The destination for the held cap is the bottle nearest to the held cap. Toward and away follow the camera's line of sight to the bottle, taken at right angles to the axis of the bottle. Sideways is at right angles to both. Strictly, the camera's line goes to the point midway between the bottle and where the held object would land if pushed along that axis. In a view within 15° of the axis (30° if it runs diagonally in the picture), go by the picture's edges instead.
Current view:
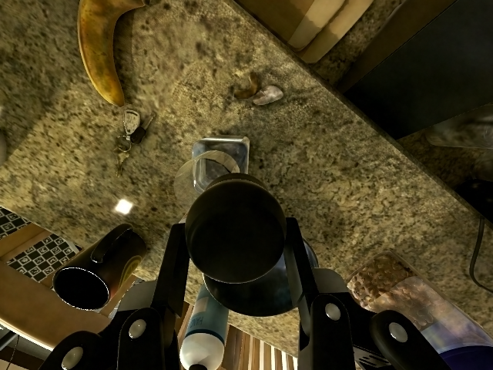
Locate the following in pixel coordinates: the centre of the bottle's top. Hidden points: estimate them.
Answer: [204, 189]
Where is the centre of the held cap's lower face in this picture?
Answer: [236, 206]
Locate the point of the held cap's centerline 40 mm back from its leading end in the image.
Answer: [236, 244]
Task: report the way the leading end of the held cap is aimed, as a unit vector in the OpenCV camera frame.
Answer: [-0.05, -0.32, 0.95]
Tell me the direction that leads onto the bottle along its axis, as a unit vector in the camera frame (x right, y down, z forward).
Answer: [0.03, -0.31, 0.95]
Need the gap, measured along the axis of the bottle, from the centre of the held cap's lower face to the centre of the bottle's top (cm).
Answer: 0.57 cm
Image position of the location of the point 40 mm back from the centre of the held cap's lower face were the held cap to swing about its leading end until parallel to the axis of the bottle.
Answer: [229, 244]
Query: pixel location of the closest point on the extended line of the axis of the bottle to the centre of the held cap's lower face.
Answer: [202, 192]
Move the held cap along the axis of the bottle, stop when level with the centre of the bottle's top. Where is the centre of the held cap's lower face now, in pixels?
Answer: [237, 203]
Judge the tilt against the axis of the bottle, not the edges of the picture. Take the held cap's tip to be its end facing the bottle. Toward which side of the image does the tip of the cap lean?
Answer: Left
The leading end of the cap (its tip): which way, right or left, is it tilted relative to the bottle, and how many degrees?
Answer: Left, 4.1°
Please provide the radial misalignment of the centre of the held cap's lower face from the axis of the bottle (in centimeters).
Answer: 2.45 cm
